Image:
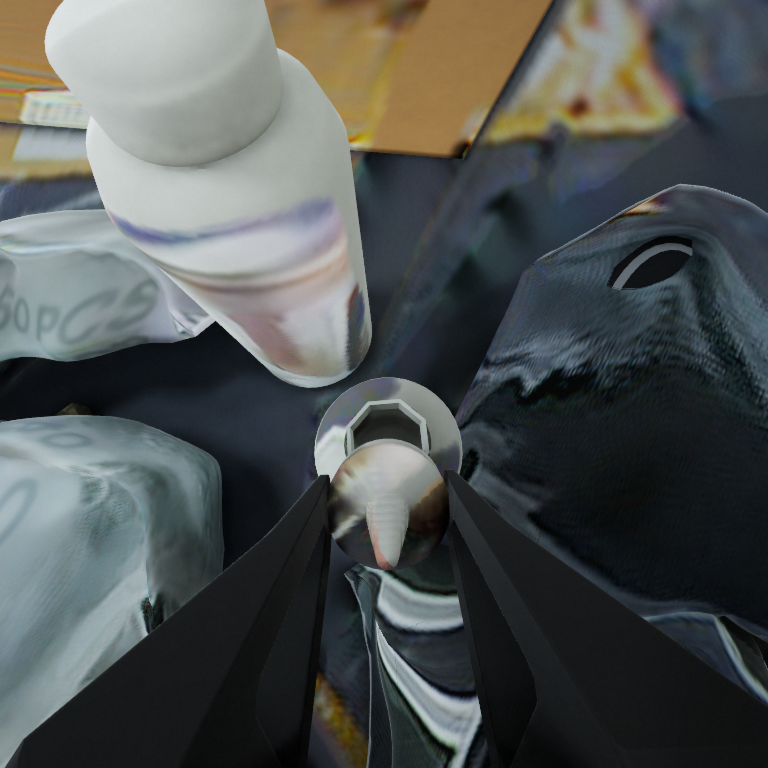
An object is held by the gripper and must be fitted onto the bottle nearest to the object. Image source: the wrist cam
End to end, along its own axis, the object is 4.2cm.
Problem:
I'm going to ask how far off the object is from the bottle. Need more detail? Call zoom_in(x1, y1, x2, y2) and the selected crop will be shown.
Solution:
zoom_in(200, 340, 520, 660)
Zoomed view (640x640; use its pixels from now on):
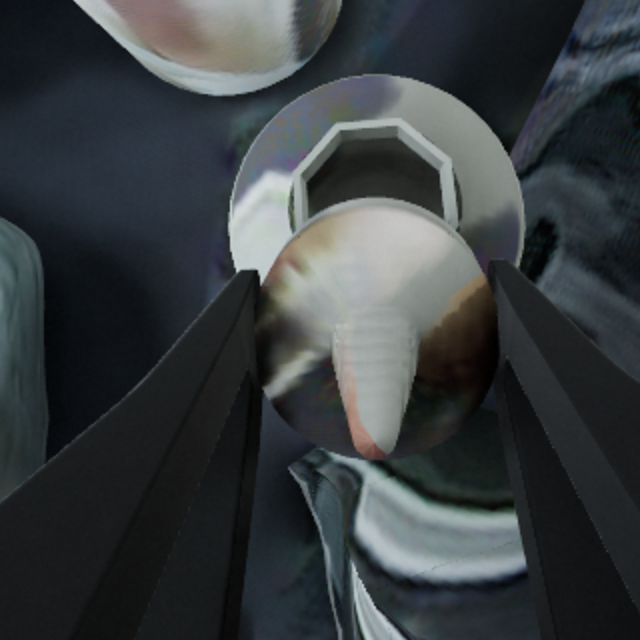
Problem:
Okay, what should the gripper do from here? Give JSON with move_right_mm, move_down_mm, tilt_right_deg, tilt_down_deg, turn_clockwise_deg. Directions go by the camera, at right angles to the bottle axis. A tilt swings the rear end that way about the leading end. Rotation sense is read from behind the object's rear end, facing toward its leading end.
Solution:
{"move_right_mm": -0.1, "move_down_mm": -18.6, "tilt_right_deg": 0, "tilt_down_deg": -17, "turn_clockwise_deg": 0}
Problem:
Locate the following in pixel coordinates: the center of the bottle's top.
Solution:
(374, 198)
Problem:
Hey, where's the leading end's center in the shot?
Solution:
(375, 307)
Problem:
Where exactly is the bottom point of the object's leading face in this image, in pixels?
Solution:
(376, 417)
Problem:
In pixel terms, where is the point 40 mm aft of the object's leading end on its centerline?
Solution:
(374, 434)
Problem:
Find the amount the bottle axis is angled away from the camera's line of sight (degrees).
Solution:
7 deg
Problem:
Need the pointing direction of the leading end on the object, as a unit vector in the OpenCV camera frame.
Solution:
[0.01, -0.02, 1.00]
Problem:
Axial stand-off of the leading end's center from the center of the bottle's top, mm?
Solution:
Unclear when looking along the axis: probably 0 to 7 mm. A look from the side would settle it.
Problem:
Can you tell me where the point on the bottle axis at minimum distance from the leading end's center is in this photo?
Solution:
(374, 195)
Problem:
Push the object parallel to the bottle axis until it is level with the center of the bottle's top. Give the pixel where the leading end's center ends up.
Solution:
(375, 306)
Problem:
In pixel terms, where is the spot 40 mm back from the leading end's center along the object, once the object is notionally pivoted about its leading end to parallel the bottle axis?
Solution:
(373, 318)
